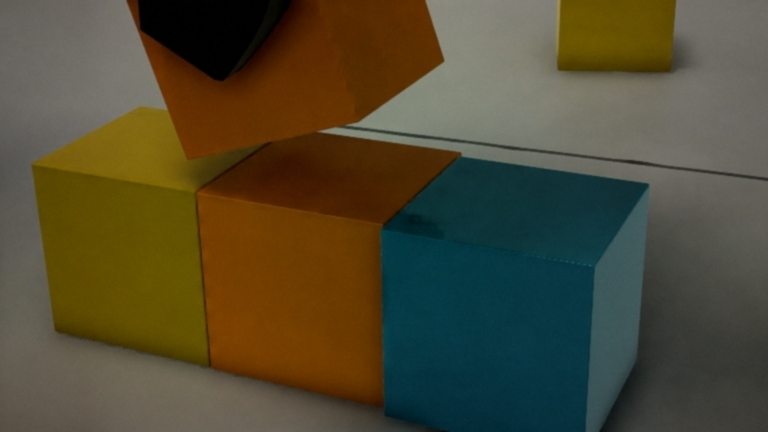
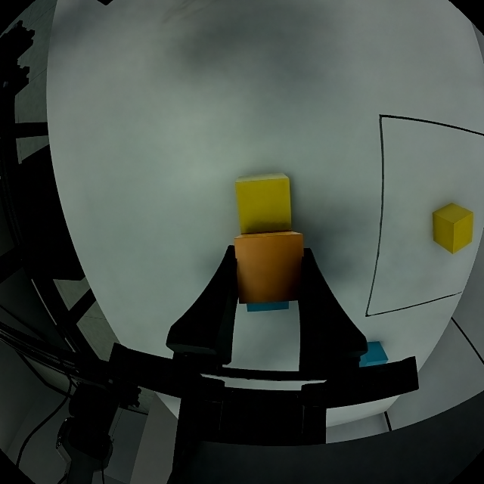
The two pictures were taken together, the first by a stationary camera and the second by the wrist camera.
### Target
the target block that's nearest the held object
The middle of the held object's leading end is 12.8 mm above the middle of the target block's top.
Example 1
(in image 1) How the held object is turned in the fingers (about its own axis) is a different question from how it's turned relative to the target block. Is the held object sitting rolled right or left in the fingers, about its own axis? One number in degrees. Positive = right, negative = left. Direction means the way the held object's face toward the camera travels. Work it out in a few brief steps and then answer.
Across its leading end, its midline runs from (240, 128) to (405, 90)
Square in the fingers, that would run from (245, 125) to (400, 93)
So it's rolled about 5° right
Final answer: +5
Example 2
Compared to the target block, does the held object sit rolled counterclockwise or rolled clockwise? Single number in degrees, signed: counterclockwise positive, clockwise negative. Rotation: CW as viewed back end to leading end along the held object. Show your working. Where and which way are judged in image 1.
Across its leading end, its midline runs from (240, 128) to (405, 90)
Matched to the target block, that would run from (239, 129) to (406, 89)
So it's rolled about 1° clockwise
Final answer: -1
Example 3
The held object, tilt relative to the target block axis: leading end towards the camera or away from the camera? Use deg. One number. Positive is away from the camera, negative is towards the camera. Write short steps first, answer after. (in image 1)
If it were straight, the held object would be seen about 71° from end-on
It's seen about 81° from end-on
Its back end leans 81 - 71 = 10° away from the camera, so its leading end points towards the camera
Final answer: -10
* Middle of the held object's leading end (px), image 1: (319, 110)
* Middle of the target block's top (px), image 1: (333, 171)
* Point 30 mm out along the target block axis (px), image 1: (328, 26)
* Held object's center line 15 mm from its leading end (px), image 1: (294, 38)
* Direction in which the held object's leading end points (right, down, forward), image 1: [0.31, 0.92, 0.25]
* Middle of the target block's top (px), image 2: (267, 254)
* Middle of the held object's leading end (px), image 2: (268, 259)
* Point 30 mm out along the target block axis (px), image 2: (270, 274)
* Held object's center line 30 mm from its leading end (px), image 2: (269, 267)
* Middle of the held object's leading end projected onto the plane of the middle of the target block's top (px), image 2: (267, 252)
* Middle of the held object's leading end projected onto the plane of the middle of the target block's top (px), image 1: (321, 170)
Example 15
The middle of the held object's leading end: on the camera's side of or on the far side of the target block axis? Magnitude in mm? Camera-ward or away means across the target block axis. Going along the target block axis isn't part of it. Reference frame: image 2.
Camera's side, 2.6 mm
